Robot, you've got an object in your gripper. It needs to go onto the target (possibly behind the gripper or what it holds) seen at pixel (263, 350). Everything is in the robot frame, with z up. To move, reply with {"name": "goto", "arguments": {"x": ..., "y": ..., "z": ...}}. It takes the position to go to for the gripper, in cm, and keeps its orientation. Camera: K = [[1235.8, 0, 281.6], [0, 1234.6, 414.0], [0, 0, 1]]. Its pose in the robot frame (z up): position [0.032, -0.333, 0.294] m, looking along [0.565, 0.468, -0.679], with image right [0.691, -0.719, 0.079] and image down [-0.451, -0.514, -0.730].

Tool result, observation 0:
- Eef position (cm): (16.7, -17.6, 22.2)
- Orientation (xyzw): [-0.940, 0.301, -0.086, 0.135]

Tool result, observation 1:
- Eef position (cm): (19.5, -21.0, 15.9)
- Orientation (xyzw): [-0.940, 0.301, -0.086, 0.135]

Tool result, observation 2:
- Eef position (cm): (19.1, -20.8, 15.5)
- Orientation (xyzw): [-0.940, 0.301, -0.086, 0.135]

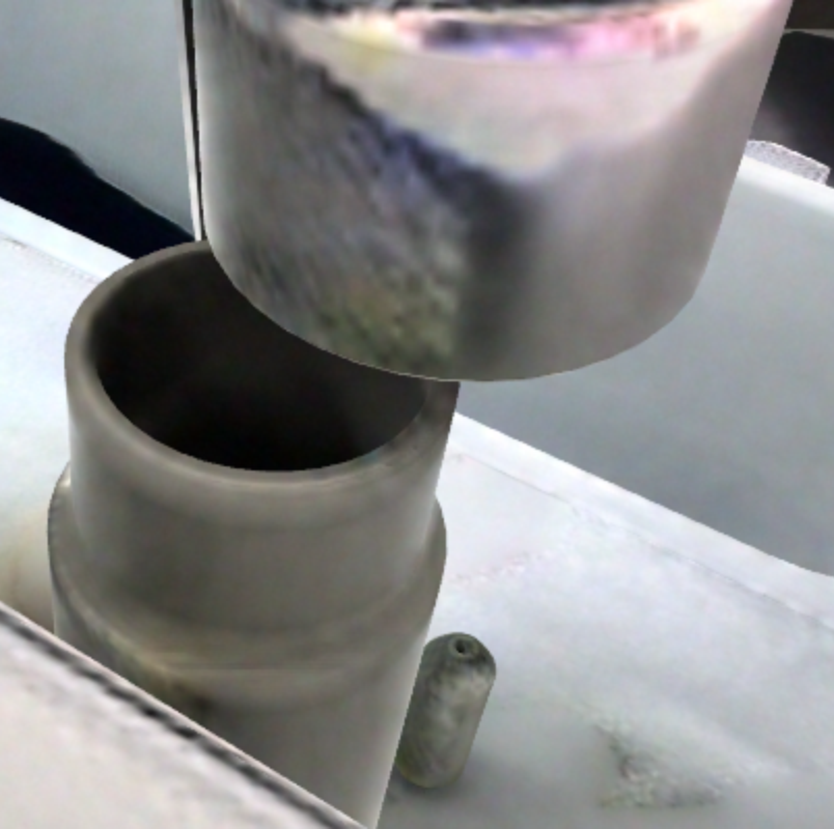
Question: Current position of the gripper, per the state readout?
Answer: (19.1, -20.8, 15.5)
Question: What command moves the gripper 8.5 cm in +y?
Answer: {"name": "goto", "arguments": {"x": 19.1, "y": -12.3, "z": 15.5}}
